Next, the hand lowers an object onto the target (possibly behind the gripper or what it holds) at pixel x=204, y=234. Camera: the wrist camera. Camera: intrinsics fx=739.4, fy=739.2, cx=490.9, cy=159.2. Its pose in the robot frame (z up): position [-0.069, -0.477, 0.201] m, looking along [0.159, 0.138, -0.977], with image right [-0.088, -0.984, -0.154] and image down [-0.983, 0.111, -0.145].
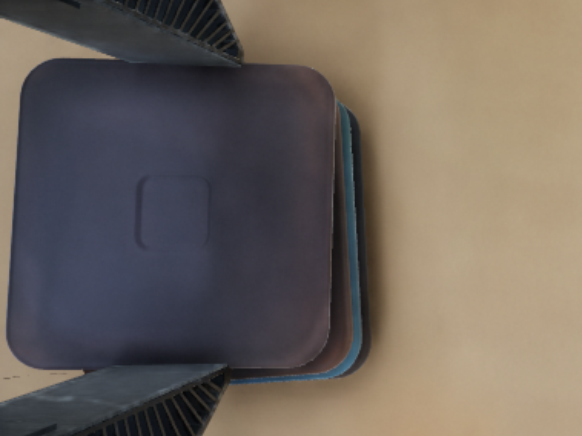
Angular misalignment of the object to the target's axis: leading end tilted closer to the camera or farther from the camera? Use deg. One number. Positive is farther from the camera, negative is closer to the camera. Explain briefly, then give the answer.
Leading end at (177, 212)
10 mm back along its center line: (163, 212)
If it were straight, that would be at (153, 209)
The difference has a component of 10.2 px closer to the camera
At about 3.95 px/mm, that's 10.2 / 3.95 = 2.6 mm
Its tail end leans asin(2.6 / 10) = 15° that way, so its leading end points farther from the camera
=> +15
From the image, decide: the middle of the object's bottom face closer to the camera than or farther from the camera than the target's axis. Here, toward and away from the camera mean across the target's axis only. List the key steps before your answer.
Leading end at (177, 212), target at (204, 234)
Gap along the axis ≈ 11.9 mm
Pushed straight on, it lands at (203, 216)
Its miss has a component of 3.7 px farther from the camera
Scale that way ≈ 3.56 px/mm
Offset = 3.7 / 3.56 = 1.0 mm
=> Farther
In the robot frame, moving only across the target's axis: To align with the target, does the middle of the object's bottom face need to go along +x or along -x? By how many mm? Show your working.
Move down in the image ≈ 4.6 mm, along [-0.98, 0.20, 0.00]
Move farther from the camera ≈ -1.0 mm, along [0.20, 0.98, 0.00]
x: 4.6 × -0.98 + -1.0 × 0.2 = -4.7 mm
=> 4.7 mm -x
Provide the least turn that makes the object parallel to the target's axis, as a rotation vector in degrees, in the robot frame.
[-14, 5, 0]
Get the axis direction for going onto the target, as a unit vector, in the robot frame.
[0.00, 0.00, -1.00]
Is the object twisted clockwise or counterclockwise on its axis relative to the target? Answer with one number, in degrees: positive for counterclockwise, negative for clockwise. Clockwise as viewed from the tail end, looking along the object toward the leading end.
-6
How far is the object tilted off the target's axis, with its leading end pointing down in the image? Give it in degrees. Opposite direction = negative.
-2
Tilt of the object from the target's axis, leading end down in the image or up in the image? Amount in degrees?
2° up
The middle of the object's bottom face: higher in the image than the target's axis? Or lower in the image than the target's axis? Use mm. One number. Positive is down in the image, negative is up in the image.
-4.6
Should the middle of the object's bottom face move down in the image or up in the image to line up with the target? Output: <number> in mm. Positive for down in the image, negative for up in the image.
+4.6
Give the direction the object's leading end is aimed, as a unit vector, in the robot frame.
[0.09, 0.24, -0.97]
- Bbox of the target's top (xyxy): [74, 77, 350, 392]
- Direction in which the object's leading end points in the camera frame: [-0.10, 0.08, 0.99]
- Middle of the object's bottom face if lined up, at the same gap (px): (178, 231)
